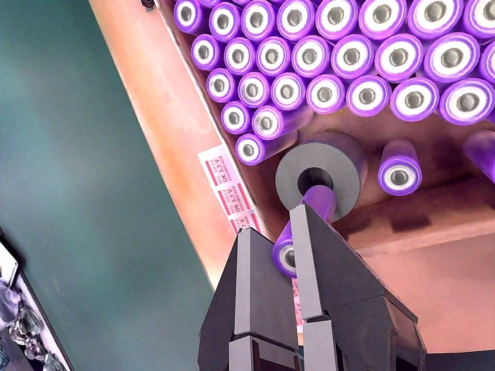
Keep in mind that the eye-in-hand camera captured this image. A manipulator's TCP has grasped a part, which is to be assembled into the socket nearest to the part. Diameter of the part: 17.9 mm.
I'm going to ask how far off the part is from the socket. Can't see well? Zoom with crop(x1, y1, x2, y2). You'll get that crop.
crop(280, 140, 390, 250)
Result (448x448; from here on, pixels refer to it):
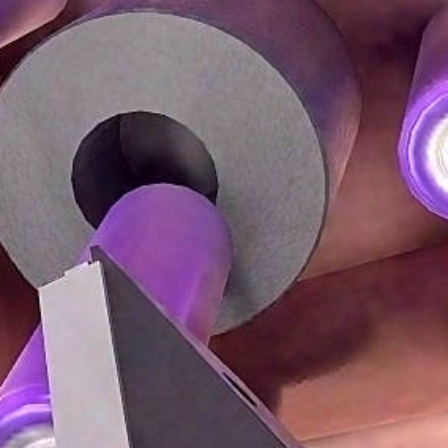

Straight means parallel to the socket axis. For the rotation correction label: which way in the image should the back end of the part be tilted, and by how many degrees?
Left, 4°

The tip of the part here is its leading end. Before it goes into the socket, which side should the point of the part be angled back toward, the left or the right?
It should be angled back toward the right.

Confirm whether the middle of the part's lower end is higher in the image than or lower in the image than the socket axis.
Lower

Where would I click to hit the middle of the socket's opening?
(142, 182)

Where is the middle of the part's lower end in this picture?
(166, 242)

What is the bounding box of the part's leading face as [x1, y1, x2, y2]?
[102, 181, 233, 302]

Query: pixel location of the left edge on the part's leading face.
(101, 234)

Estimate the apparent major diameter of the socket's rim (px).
150

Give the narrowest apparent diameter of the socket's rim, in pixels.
137

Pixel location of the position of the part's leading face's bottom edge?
(161, 302)

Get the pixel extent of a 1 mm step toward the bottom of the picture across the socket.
6.8

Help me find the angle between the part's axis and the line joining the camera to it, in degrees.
22

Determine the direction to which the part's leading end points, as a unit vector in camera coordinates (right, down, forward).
[0.37, -0.30, 0.88]

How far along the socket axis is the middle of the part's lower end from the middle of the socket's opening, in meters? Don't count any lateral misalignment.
0.0022 m

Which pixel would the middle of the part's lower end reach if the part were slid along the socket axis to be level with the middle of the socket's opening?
(170, 237)

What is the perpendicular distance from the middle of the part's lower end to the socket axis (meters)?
0.0088
